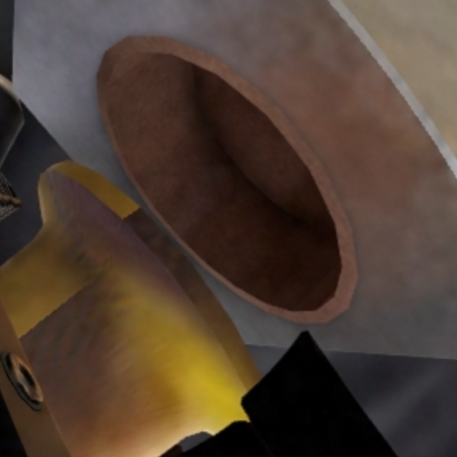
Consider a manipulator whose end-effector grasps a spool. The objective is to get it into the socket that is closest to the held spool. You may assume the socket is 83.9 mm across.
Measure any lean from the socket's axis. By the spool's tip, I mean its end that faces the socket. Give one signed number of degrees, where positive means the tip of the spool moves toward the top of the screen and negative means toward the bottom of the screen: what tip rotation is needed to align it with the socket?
4

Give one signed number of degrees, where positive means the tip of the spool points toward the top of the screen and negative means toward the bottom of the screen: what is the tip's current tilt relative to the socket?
-4

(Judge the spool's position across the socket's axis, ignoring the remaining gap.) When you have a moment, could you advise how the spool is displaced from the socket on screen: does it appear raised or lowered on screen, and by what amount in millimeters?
Lowered, 11.9 mm

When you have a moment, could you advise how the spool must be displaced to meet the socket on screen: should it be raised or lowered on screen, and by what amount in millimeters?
Raised, 11.9 mm

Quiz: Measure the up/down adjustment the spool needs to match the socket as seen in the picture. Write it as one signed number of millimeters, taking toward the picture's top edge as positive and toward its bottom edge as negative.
+11.9 mm

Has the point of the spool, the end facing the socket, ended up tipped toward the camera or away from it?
Away from it
